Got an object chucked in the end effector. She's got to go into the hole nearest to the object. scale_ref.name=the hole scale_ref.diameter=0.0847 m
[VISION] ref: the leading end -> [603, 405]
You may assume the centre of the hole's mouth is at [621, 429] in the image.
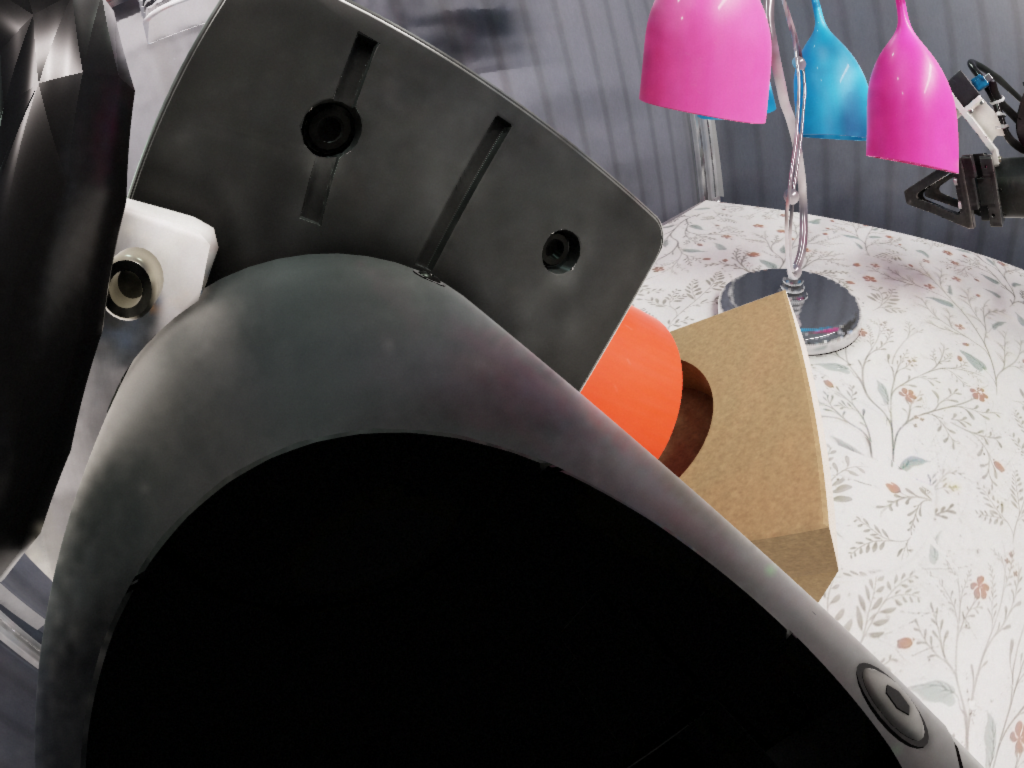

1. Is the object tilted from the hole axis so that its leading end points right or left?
right

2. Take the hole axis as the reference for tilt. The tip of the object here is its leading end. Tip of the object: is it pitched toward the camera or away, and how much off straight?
Away, 7°

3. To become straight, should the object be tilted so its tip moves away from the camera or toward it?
It should be tilted so its tip moves toward the camera.

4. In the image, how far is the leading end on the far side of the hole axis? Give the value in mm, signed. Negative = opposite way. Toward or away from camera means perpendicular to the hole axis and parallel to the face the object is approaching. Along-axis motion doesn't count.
+0.3

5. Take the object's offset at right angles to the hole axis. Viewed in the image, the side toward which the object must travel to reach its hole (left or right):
Left
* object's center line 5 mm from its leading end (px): [594, 401]
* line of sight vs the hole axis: 51°
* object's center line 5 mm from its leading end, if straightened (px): [596, 397]
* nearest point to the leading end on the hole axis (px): [602, 406]
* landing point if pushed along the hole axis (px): [622, 428]
